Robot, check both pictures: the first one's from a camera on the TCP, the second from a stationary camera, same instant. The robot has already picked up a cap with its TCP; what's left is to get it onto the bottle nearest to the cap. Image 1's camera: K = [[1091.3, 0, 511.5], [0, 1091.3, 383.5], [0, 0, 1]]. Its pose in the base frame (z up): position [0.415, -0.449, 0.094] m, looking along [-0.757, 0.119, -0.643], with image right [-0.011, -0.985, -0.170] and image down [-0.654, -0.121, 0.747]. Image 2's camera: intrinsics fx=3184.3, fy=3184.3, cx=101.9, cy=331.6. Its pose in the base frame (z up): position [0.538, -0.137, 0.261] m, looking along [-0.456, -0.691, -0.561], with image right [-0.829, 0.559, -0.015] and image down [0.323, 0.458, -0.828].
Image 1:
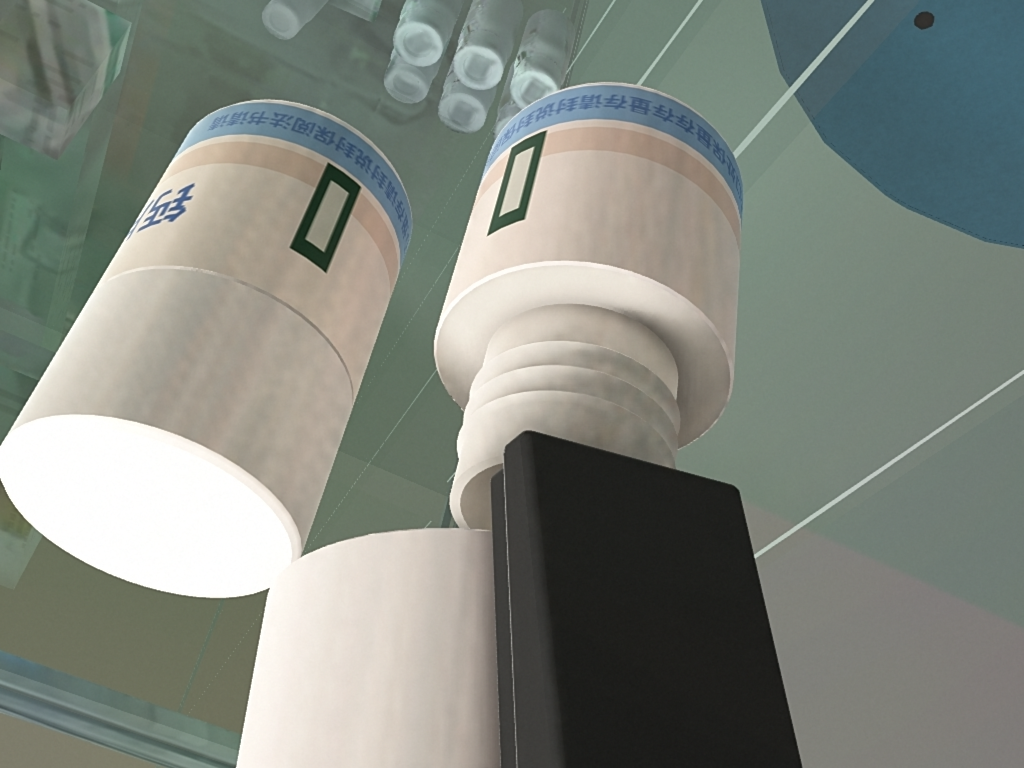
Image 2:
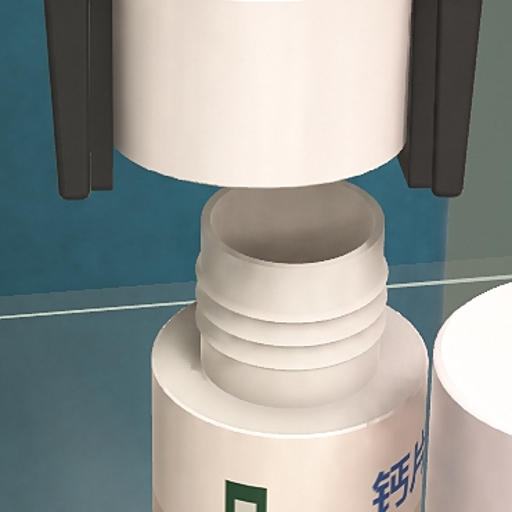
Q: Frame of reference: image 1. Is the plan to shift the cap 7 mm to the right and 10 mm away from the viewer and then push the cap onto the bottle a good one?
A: No. Swing the cap's back end 8° to the left and 5° toward the viewer, pivoting on its leading end. Then make that move, and push it straight on.
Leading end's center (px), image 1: (469, 619)
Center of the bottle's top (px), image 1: (555, 518)
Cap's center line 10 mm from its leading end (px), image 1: (462, 717)
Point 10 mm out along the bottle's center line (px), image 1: (542, 590)
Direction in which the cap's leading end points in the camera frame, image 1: [0.04, -0.82, 0.57]
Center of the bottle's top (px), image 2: (292, 219)
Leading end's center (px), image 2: (257, 133)
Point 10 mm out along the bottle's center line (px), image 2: (294, 158)
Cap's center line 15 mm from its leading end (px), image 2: (259, 28)
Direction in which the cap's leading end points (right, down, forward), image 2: [0.00, 0.91, 0.42]
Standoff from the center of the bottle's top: 21 mm
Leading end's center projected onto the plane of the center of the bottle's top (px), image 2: (255, 262)
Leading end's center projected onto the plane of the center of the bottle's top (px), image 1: (504, 457)
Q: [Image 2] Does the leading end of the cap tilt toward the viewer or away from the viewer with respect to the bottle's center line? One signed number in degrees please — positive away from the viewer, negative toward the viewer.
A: -9
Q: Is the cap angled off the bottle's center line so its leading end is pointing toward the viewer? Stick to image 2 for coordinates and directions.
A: Yes
